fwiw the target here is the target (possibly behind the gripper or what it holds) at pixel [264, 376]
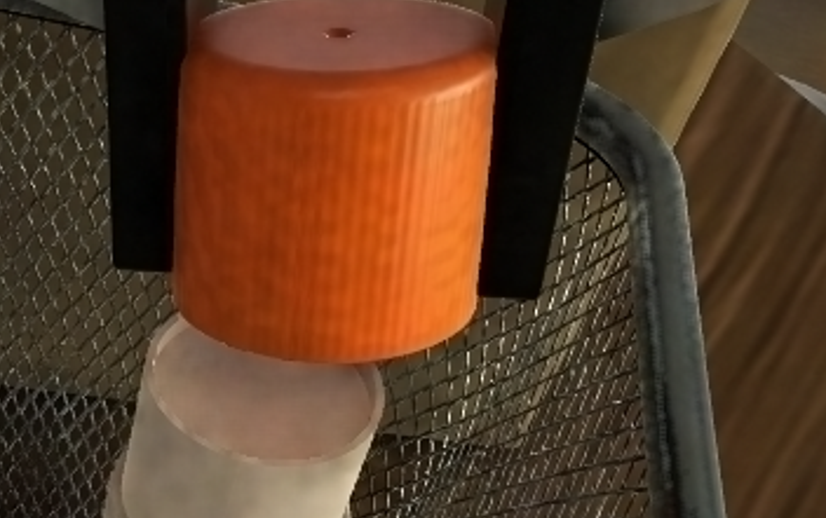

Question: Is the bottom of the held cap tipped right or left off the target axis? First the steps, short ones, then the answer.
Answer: Bottom at (320, 293)
20 mm back along its center line: (335, 83)
If it were straight, that would be at (376, 112)
The difference has a component of 48.0 px left
At about 12.08 px/mm, that's 48.0 / 12.08 = 4.0 mm
Its top leans asin(4.0 / 20) = 12° that way, so its bottom points right
Final answer: right

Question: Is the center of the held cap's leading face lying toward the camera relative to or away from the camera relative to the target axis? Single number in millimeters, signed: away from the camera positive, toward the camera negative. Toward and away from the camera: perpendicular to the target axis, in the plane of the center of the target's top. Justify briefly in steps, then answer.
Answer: Bottom at (320, 293), target at (264, 376)
Gap along the axis ≈ 10.6 mm
Pushed straight on, it lands at (296, 372)
Its miss has a component of 11.8 px away from the camera
Scale that way ≈ 6.89 px/mm
Offset = 11.8 / 6.89 = 1.7 mm
Final answer: +1.7

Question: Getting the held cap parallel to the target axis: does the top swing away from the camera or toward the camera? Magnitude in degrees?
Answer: 13° toward

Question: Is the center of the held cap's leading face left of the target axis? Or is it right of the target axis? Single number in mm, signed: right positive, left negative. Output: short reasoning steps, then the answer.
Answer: Bottom at (320, 293), target at (264, 376)
Gap along the axis ≈ 10.6 mm
Pushed straight on, it lands at (296, 372)
Its miss has a component of 29.1 px right
Scale that way ≈ 10.15 px/mm
Offset = 29.1 / 10.15 = 2.9 mm
Final answer: +2.9
